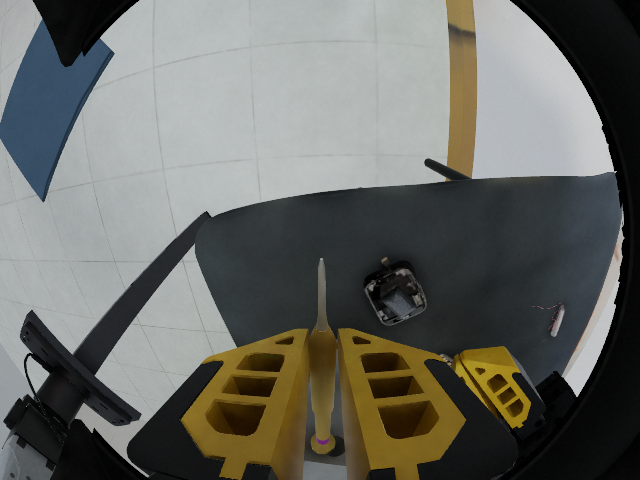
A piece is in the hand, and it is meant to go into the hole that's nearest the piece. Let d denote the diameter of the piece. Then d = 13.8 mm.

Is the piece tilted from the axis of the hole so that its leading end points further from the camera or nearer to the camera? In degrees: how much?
3.2° further
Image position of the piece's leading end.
(323, 444)
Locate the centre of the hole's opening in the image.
(334, 445)
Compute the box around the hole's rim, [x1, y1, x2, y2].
[321, 435, 346, 456]
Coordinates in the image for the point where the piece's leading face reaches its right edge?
(335, 444)
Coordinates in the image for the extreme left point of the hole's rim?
(321, 445)
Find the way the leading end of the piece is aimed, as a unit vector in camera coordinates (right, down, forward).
[0.01, 0.88, 0.47]
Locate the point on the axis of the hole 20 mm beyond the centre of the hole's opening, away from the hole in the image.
(334, 432)
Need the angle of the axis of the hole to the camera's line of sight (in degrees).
23.5
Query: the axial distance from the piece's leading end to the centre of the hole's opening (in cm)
0.35
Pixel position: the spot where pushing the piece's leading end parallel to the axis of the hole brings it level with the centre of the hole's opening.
(323, 446)
